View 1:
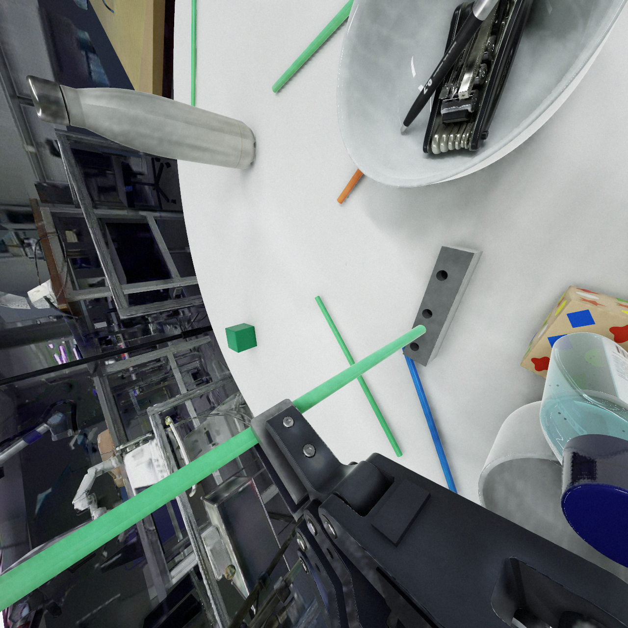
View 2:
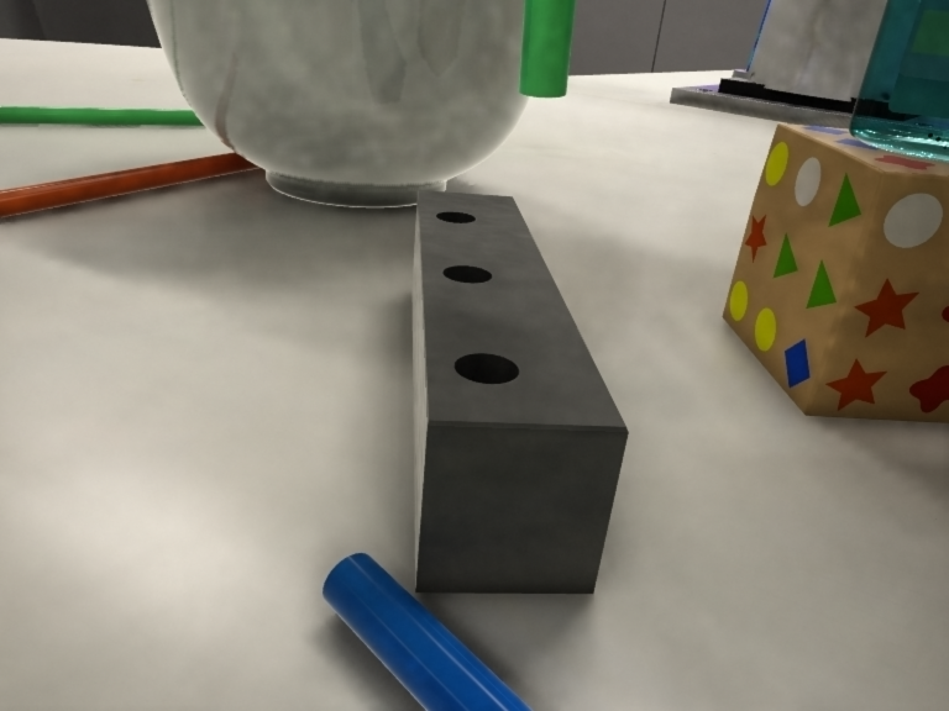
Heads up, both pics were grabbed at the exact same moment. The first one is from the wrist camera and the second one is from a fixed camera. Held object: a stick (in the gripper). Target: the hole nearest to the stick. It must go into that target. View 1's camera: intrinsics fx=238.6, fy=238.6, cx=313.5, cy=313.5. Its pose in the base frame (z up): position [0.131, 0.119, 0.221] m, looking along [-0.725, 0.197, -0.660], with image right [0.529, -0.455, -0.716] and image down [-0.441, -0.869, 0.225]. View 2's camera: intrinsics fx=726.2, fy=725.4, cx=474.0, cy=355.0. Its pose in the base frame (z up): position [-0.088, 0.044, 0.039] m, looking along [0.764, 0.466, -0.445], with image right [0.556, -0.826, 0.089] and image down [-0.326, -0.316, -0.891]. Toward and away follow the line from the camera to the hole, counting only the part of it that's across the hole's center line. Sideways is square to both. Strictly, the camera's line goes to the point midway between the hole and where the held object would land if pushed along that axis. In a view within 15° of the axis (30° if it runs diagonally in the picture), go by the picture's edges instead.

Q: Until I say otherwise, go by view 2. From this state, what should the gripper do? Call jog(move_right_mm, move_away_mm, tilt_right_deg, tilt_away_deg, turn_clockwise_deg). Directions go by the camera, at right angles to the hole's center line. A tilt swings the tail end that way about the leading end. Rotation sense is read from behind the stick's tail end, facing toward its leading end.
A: jog(-9.9, 0.3, 3, 5, 0)
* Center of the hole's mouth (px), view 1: (427,313)
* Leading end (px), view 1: (421,329)
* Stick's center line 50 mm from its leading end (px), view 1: (386,351)
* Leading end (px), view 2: (542,92)
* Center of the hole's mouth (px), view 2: (467,274)
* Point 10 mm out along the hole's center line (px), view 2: (472,223)
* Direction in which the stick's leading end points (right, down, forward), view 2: [-0.04, 0.85, 0.53]
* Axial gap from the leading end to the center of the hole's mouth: 34 mm
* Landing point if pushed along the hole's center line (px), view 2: (519,280)
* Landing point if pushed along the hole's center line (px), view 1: (436,319)
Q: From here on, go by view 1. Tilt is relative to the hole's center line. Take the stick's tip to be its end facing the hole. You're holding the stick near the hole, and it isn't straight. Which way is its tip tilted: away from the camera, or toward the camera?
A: toward
